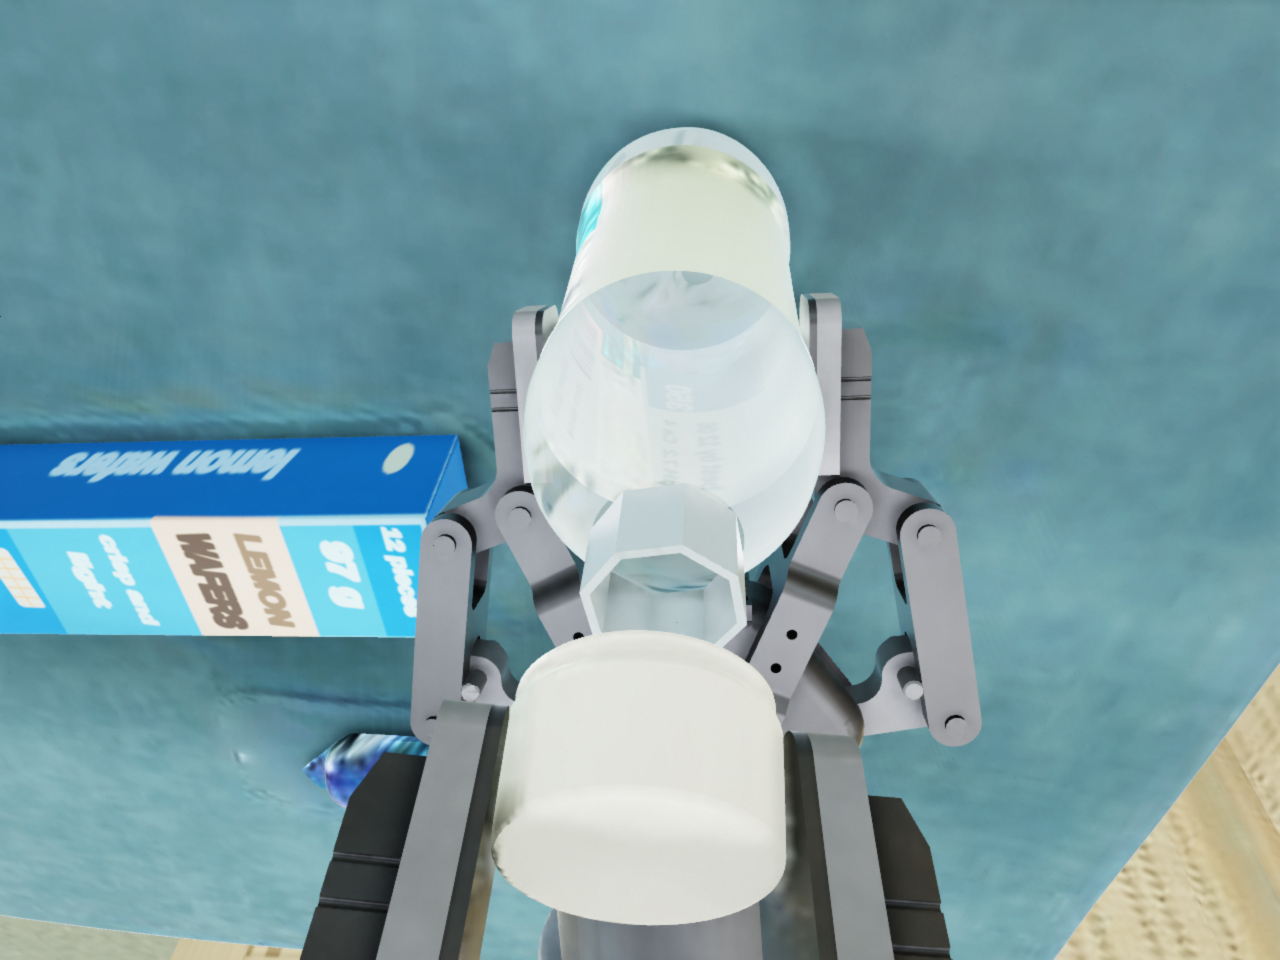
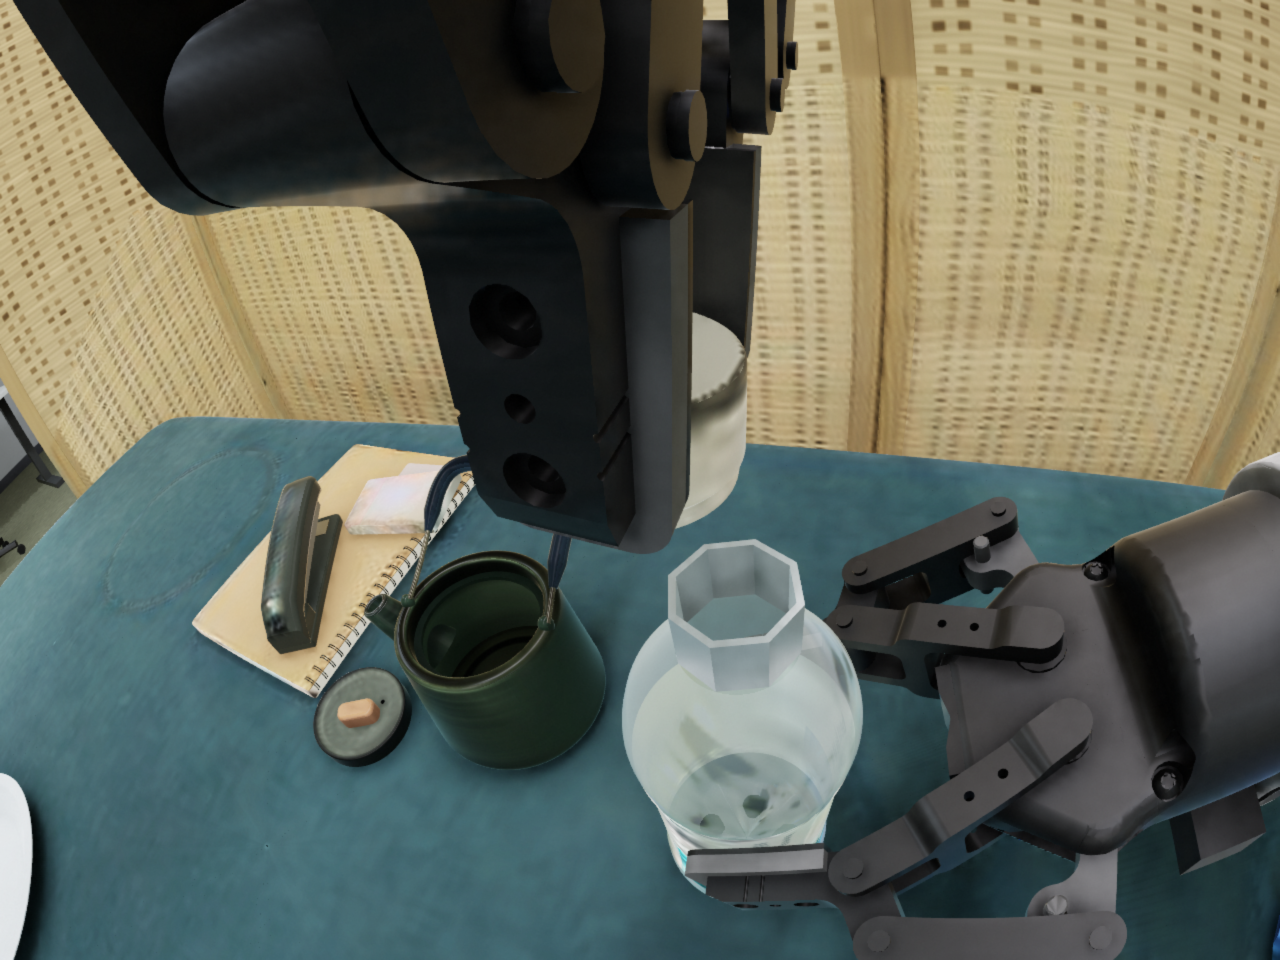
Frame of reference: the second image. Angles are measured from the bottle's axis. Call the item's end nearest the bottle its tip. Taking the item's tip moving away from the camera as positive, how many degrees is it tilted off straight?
1.6°
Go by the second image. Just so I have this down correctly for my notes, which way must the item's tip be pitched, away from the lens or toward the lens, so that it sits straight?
Toward
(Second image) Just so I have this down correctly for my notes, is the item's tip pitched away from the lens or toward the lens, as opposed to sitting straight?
Away
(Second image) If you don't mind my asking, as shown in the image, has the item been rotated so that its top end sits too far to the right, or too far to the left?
Its top end sits 7.2° too far to the right.
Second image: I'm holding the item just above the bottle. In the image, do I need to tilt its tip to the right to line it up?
Yes
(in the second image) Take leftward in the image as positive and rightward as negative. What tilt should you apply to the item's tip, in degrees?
-7.2°
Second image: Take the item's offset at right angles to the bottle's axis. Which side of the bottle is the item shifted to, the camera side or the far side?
The far side, 2.1 mm.
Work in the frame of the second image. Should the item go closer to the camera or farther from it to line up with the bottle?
Closer
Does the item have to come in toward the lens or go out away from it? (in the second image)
in
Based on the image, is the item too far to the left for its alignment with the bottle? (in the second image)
Yes
